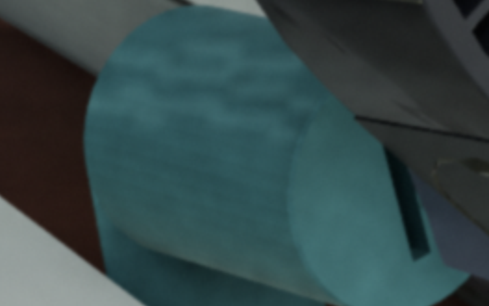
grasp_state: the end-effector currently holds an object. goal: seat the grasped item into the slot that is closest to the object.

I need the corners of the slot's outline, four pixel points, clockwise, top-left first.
[375, 116], [393, 107], [430, 252], [413, 262]

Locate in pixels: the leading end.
[423, 197]

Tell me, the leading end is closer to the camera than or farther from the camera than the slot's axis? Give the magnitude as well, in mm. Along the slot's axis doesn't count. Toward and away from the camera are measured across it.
closer, 8 mm

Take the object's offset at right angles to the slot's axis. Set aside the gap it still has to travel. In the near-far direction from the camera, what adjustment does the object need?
Move it farther from the camera.

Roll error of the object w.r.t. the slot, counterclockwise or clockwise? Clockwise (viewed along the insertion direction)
counterclockwise

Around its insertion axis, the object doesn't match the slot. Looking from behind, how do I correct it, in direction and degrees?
Clockwise by 8°

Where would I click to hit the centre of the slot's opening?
[403, 185]

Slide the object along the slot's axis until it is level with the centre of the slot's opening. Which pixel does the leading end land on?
[337, 175]

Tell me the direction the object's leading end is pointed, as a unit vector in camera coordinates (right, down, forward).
[-0.61, -0.22, 0.76]

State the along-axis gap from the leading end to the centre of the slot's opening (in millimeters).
14 mm
